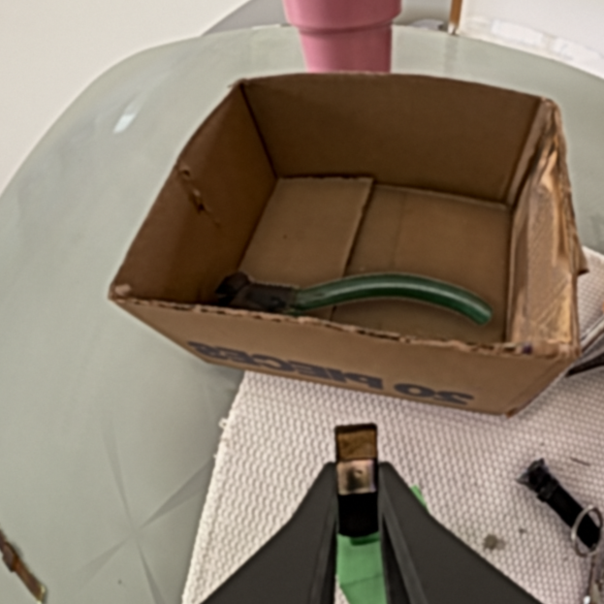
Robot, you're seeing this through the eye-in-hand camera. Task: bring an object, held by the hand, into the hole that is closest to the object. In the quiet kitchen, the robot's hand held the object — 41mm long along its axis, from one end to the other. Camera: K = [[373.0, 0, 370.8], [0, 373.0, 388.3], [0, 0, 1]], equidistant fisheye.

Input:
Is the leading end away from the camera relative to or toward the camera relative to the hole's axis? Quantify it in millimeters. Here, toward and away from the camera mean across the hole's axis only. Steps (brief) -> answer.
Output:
Leading end at (359, 534), hole at (380, 532)
Gap along the axis ≈ 5.9 mm
Pushed straight in, it lands at (364, 546)
Its miss has a component of 7.3 px toward the camera
Scale that way ≈ 1.97 px/mm
Offset = 7.3 / 1.97 = 3.7 mm
Answer: toward, 3.7 mm
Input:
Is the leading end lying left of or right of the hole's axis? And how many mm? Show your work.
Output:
Leading end at (359, 534), hole at (380, 532)
Gap along the axis ≈ 5.9 mm
Pushed straight in, it lands at (364, 546)
Its miss has a component of 19.5 px left
Scale that way ≈ 2.94 px/mm
Offset = 19.5 / 2.94 = 6.6 mm
Answer: left, 6.6 mm
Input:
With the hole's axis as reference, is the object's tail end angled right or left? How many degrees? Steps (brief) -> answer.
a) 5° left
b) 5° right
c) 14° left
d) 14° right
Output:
Leading end at (359, 534)
30 mm back along its center line: (356, 459)
If it were straight, that would be at (329, 461)
The difference has a component of 26.0 px right
At about 3.52 px/mm, that's 26.0 / 3.52 = 7.4 mm
Its tail end leans asin(7.4 / 30) = 14° that way, so its leading end points left
Answer: d
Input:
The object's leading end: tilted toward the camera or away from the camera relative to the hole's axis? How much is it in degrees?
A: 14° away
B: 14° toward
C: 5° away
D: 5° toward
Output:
C
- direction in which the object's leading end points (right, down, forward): [0.01, 0.92, 0.39]
